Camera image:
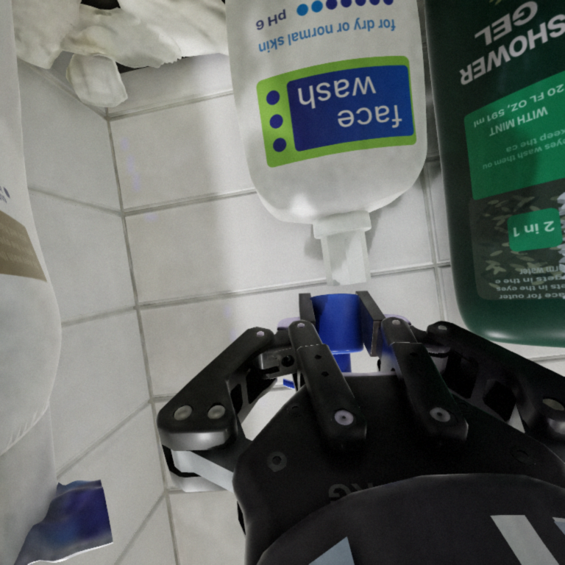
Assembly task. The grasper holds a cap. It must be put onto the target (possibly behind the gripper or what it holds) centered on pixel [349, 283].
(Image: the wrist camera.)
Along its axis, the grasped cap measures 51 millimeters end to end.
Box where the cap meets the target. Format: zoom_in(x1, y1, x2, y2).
zoom_in(270, 270, 390, 390)
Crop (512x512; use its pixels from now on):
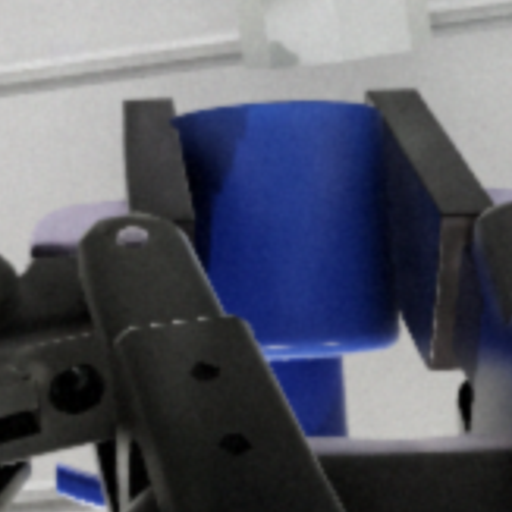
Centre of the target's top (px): (337, 56)
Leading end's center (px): (271, 118)
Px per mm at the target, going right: 7.5
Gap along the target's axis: 7.3 mm
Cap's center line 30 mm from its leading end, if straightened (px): (301, 332)
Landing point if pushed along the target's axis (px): (263, 66)

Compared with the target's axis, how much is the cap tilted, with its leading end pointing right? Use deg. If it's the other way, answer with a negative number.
3.5

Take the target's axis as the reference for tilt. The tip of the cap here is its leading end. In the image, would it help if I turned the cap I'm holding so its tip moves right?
No

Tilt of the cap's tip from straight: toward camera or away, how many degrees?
Away, 14.1°
